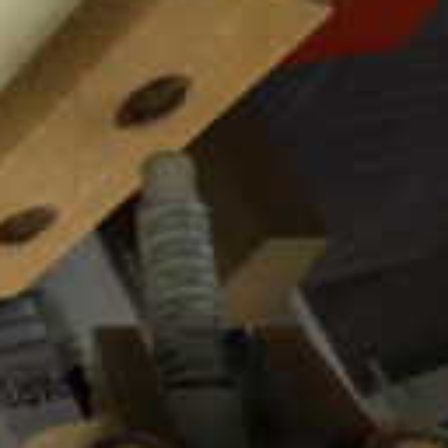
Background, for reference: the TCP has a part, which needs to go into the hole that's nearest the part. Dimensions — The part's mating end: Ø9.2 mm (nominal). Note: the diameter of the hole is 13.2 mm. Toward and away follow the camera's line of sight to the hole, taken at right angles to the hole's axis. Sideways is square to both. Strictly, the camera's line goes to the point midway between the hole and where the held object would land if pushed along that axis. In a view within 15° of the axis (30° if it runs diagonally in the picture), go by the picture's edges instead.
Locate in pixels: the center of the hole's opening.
(153, 102)
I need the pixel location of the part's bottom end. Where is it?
(165, 163)
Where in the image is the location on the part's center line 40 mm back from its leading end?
(193, 395)
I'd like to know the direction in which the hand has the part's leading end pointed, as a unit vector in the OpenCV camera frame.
[0.00, -0.88, 0.47]
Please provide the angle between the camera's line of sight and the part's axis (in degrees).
58°
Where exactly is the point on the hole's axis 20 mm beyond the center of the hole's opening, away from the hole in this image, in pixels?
(208, 200)
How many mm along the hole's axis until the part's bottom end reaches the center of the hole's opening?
11 mm
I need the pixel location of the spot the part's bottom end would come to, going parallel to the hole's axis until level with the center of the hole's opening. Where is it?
(136, 110)
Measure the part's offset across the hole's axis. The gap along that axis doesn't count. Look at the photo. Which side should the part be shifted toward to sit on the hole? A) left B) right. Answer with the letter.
B
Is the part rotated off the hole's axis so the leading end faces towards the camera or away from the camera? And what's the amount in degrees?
Away, 10°
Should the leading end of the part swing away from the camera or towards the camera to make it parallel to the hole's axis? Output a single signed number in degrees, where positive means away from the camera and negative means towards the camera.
-10
